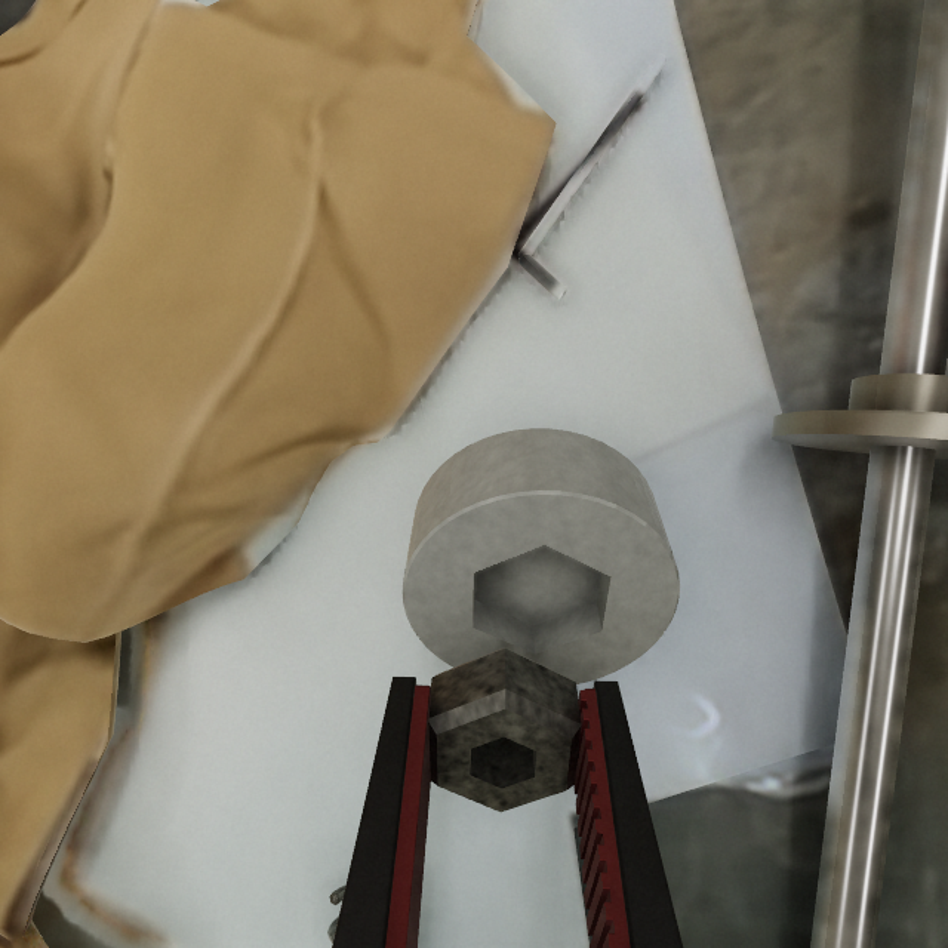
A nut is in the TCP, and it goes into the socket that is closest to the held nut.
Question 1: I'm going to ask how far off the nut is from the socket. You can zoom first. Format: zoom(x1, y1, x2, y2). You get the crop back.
zoom(340, 540, 670, 870)
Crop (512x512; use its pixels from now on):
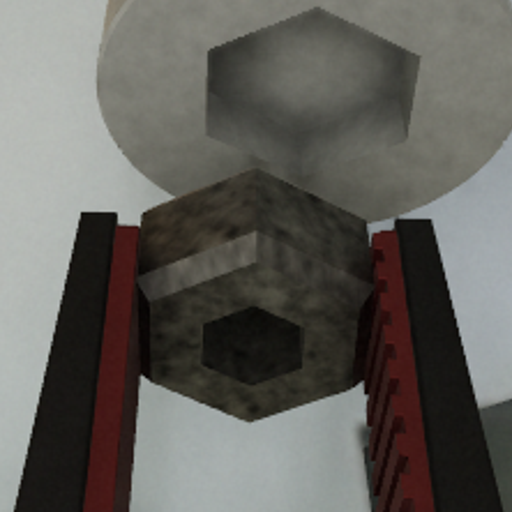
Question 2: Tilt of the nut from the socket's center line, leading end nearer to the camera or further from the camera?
Further
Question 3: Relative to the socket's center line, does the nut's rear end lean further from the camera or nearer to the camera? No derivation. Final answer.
Nearer
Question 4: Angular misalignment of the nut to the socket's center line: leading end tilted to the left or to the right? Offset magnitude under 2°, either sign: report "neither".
neither
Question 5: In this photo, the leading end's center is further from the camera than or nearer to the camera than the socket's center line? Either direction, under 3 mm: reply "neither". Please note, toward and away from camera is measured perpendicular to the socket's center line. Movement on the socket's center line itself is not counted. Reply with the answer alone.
Further
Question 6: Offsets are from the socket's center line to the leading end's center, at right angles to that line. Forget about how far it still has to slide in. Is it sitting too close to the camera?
No
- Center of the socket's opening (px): (309, 97)
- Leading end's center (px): (251, 252)
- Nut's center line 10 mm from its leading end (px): (252, 311)
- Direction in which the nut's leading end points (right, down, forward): [0.03, -0.46, 0.89]
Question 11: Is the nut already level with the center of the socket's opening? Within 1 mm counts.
No
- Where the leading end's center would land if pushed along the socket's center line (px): (251, 146)
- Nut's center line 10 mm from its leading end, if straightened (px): (252, 317)
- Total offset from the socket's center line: 13.9 mm
